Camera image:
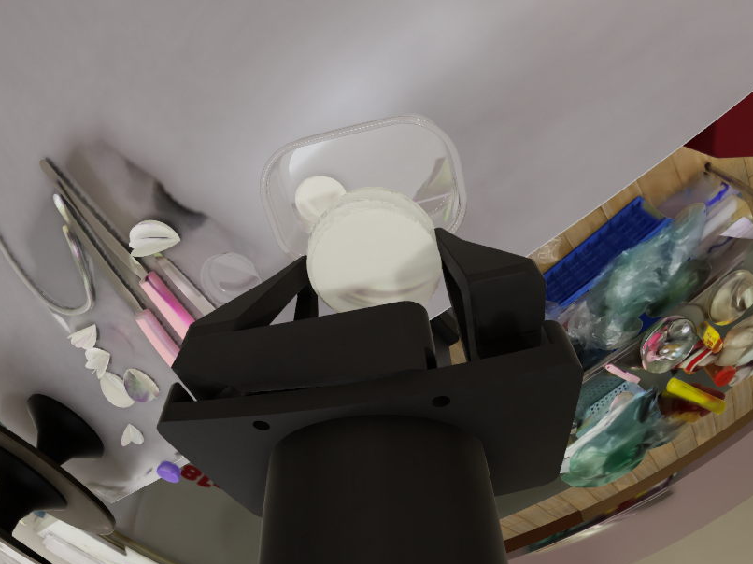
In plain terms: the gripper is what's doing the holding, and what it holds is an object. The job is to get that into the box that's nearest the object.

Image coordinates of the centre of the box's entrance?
[361, 199]
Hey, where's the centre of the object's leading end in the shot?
[375, 239]
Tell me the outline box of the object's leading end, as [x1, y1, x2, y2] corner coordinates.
[319, 186, 430, 286]
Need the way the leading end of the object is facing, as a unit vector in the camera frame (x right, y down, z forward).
[-0.02, -0.46, 0.89]
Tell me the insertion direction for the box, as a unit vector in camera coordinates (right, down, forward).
[-0.01, -0.51, 0.86]
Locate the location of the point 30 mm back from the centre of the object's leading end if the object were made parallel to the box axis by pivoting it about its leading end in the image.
[372, 273]
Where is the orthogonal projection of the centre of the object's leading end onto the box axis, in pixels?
[349, 269]
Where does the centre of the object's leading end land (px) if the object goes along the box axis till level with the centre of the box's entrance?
[380, 177]
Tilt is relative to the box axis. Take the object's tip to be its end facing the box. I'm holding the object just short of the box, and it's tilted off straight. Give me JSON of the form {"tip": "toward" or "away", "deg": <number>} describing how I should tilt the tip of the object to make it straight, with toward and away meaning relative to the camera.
{"tip": "toward", "deg": 4}
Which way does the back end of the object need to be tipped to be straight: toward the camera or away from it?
The back end needs to be tipped away from the camera.
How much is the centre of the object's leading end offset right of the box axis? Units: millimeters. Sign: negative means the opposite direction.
10.0
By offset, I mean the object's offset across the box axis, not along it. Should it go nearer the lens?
No
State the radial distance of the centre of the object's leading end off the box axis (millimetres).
20.6 mm
